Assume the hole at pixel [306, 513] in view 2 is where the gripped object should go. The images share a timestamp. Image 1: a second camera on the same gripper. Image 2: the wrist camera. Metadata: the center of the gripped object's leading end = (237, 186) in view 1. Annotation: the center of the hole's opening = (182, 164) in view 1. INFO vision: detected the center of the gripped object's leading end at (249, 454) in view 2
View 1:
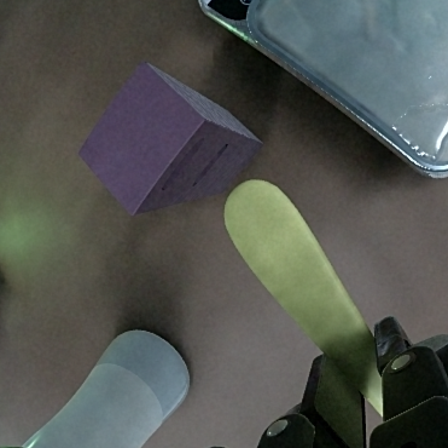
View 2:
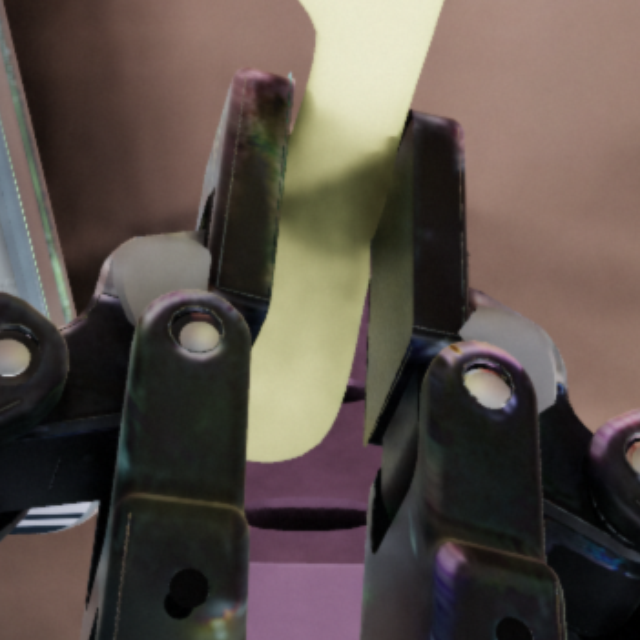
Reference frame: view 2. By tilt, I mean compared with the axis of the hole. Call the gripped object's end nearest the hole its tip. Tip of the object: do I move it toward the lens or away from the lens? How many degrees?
Toward the lens, 11°
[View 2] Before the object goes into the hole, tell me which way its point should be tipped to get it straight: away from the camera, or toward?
Toward
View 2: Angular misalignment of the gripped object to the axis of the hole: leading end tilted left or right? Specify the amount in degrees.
left, 12°
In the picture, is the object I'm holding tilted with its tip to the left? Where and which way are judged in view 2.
Yes
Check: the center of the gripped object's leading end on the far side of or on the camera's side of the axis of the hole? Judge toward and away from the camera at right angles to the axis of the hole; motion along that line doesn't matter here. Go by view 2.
camera's side
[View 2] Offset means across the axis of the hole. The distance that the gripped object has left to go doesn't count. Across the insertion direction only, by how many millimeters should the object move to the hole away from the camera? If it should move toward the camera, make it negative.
+5 mm
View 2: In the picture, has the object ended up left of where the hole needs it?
Yes
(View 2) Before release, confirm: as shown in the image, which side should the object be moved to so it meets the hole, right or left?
Right
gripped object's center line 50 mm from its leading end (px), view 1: (327, 317)
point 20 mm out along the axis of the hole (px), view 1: (222, 203)
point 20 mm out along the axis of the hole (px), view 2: (305, 434)
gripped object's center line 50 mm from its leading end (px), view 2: (310, 263)
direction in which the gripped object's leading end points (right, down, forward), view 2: [-0.21, 0.75, 0.63]
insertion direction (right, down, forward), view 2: [0.00, 0.87, 0.50]
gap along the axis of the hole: 2.1 cm
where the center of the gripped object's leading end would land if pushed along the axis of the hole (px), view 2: (253, 539)
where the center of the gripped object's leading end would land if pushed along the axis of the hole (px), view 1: (192, 143)
